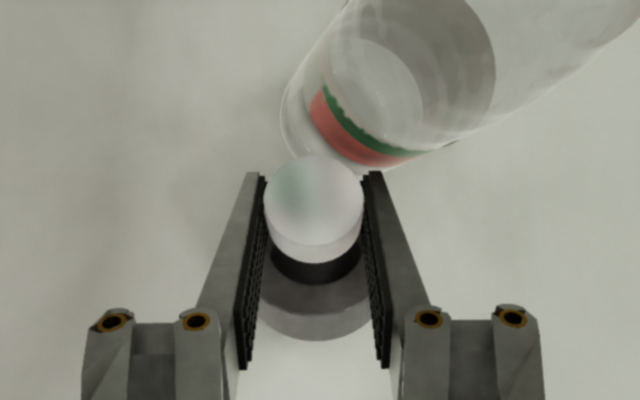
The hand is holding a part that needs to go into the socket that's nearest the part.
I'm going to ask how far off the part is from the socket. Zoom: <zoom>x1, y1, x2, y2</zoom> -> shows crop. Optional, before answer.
<zoom>180, 160, 360, 340</zoom>
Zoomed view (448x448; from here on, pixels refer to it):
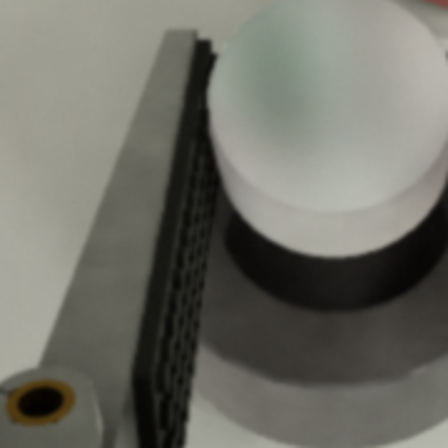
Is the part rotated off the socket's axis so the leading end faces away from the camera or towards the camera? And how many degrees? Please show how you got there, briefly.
If it were straight, the part would be seen about 34° from end-on
It's seen about 23° from end-on
Its rear end leans 34 - 23 = 11° towards the camera, so its leading end points away from the camera
Answer: Away, 11°
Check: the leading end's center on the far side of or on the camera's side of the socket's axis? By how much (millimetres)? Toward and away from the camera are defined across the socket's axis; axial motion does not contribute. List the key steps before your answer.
Leading end at (334, 150), socket at (337, 205)
Gap along the axis ≈ 17.9 mm
Pushed straight in, it lands at (337, 216)
Its miss has a component of 10.7 px towards the camera
Scale that way ≈ 5.56 px/mm
Offset = 10.7 / 5.56 = 1.9 mm
Answer: Camera's side, 1.9 mm
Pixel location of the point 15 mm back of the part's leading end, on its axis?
(333, 106)
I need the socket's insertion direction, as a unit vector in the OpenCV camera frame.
[0.02, 0.59, 0.81]
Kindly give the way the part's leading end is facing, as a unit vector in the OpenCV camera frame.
[0.00, 0.42, 0.91]
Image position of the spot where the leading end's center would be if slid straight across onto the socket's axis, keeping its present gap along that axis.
(334, 139)
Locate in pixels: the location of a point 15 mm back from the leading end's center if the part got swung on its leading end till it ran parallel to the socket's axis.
(331, 87)
